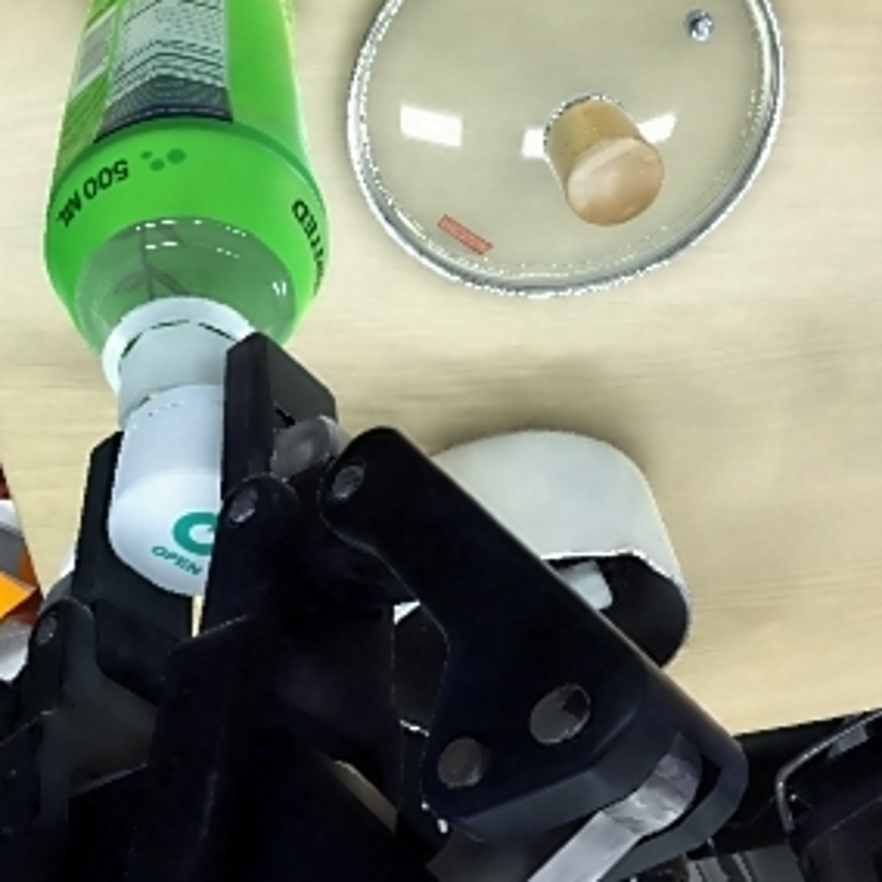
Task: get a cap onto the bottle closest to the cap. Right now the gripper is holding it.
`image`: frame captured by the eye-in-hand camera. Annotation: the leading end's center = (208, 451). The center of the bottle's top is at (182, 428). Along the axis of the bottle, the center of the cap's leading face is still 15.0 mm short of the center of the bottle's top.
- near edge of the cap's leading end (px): (210, 383)
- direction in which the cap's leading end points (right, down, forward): [0.09, -0.61, 0.79]
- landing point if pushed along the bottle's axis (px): (208, 391)
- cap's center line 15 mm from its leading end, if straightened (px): (208, 518)
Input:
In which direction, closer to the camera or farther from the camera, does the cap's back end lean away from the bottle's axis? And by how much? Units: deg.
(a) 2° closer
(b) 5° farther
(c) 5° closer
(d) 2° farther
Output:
c
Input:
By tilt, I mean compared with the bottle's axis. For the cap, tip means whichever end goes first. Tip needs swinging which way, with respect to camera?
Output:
Toward the camera.
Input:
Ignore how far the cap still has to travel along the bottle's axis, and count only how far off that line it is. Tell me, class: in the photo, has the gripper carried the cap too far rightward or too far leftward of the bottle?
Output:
It has carried it too far rightward.
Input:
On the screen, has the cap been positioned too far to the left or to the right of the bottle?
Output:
It has been positioned too far to the right.
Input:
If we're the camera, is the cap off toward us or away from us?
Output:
toward us
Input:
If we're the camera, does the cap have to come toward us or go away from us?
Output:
away from us
